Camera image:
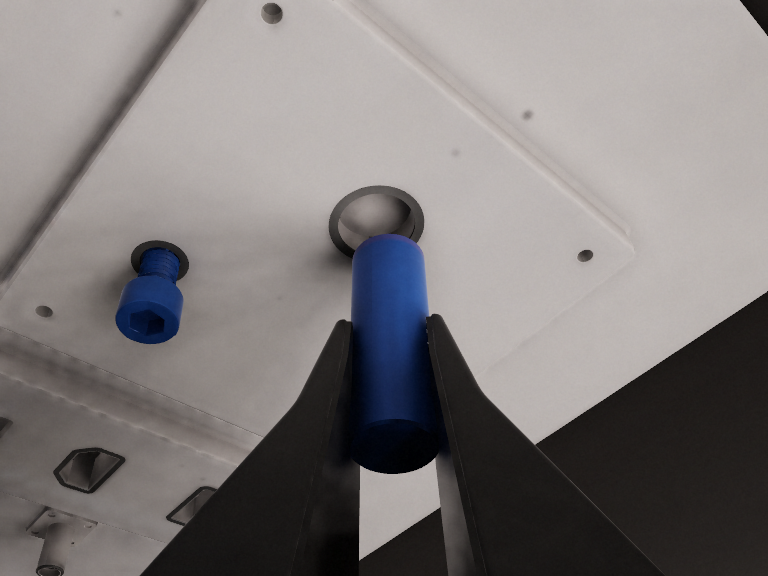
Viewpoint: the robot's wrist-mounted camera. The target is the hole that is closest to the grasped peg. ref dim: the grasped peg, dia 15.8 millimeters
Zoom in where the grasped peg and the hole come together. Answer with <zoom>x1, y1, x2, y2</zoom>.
<zoom>200, 80, 610, 490</zoom>
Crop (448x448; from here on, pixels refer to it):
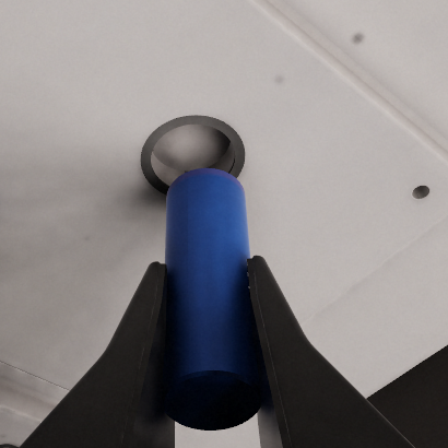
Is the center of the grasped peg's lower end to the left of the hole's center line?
No
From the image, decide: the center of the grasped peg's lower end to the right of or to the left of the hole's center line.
Right
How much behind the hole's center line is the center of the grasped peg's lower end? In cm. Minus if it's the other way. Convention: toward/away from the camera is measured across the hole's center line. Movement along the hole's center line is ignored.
0.5
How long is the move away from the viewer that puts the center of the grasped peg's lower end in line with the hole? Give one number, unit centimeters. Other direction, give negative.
-0.5
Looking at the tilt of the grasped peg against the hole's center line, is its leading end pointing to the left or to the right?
Right
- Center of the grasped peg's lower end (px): [205, 197]
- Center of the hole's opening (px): [193, 159]
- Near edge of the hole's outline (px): [188, 124]
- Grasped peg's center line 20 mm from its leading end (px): [208, 268]
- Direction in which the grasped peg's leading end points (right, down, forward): [-0.01, -0.68, 0.73]
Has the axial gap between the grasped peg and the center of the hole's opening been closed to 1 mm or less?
No
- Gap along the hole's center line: 0.6 cm
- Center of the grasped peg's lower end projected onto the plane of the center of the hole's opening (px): [203, 178]
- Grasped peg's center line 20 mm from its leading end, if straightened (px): [215, 267]
